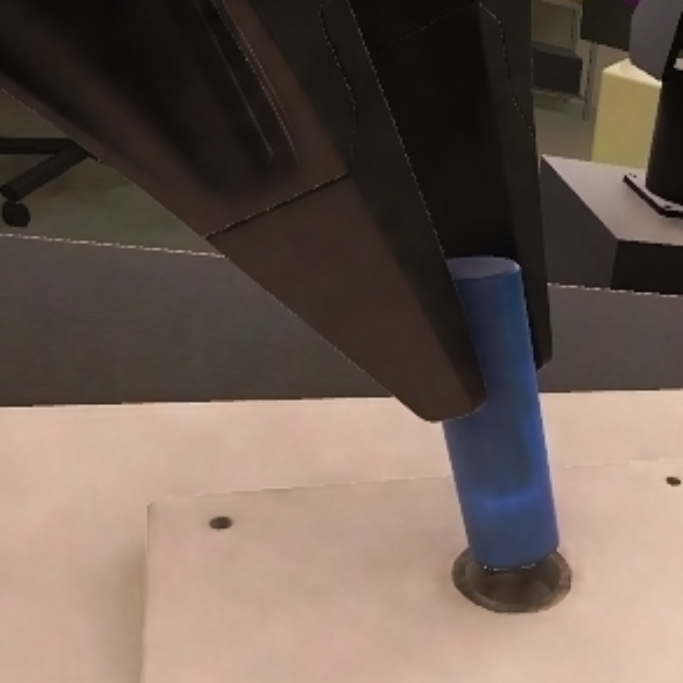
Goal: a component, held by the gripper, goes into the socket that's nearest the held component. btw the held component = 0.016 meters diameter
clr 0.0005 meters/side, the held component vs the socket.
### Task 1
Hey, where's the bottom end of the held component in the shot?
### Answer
(515, 547)

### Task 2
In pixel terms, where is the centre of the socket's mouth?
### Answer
(514, 572)

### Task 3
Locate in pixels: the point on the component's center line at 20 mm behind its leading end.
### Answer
(497, 446)

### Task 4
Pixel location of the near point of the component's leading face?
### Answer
(511, 571)

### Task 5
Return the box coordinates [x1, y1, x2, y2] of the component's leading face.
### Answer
[470, 524, 560, 572]

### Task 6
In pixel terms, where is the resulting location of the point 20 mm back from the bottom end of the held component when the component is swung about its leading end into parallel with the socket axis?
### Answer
(525, 454)

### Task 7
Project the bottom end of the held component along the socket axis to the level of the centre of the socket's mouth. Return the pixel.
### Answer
(513, 572)

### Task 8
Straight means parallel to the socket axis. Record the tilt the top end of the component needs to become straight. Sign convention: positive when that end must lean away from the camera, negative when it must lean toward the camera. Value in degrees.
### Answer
-7°

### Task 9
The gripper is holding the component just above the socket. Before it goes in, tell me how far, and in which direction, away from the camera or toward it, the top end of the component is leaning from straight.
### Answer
7 degrees, away from the camera

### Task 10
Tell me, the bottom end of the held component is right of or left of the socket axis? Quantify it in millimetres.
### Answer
0.1 mm left

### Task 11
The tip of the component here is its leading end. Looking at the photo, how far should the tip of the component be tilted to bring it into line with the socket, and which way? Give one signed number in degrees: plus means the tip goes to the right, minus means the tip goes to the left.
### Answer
-14°

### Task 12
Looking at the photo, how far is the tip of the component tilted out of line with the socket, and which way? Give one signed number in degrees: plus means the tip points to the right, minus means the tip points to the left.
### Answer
14°
